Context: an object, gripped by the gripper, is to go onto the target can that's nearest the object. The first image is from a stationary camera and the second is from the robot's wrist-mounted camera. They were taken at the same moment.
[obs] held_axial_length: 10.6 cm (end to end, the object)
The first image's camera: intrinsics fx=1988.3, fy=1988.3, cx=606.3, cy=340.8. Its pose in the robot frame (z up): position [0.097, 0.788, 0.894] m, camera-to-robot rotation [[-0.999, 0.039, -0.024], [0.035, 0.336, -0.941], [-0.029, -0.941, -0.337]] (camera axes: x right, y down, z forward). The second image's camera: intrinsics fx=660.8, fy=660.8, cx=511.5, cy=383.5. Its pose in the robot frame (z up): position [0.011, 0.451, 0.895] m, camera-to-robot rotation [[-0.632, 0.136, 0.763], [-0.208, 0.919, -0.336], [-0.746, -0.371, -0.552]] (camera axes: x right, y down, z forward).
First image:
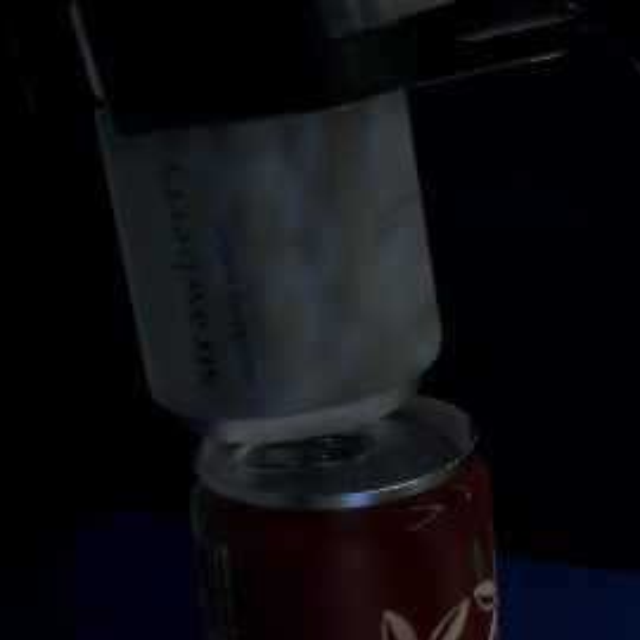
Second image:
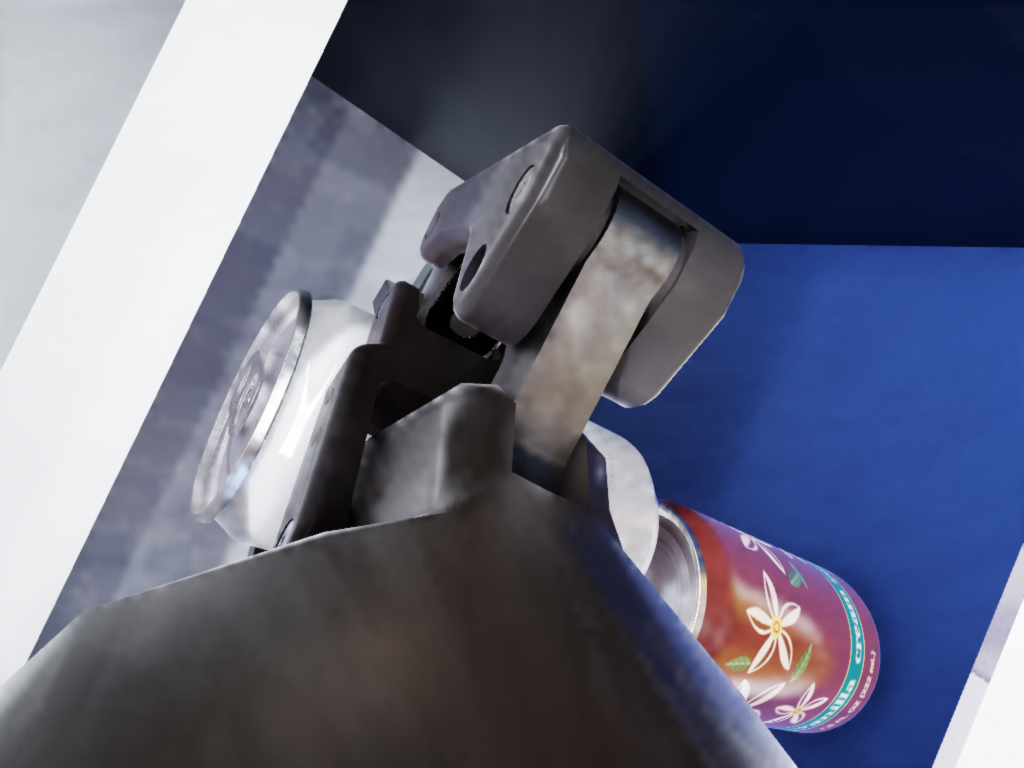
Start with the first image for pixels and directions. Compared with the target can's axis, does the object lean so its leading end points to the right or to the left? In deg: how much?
5° right
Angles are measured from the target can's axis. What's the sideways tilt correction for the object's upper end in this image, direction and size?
Right, 5°
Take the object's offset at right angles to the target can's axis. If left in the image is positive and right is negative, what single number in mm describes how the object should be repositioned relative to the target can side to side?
-6 mm
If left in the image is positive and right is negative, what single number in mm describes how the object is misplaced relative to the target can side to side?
+6 mm
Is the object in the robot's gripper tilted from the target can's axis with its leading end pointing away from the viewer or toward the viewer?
toward
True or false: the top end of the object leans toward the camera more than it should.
False
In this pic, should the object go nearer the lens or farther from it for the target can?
Nearer
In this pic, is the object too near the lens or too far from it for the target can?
Too far
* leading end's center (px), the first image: (304, 401)
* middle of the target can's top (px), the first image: (337, 439)
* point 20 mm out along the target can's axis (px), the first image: (329, 340)
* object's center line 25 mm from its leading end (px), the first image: (283, 280)
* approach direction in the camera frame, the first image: [0.03, 0.94, 0.34]
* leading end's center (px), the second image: (600, 535)
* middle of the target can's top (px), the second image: (618, 589)
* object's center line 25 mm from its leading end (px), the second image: (533, 509)
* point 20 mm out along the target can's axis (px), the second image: (567, 573)
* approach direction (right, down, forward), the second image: [0.75, 0.37, 0.55]
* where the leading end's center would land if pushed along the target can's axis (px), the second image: (605, 537)
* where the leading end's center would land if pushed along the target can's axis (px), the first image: (305, 413)
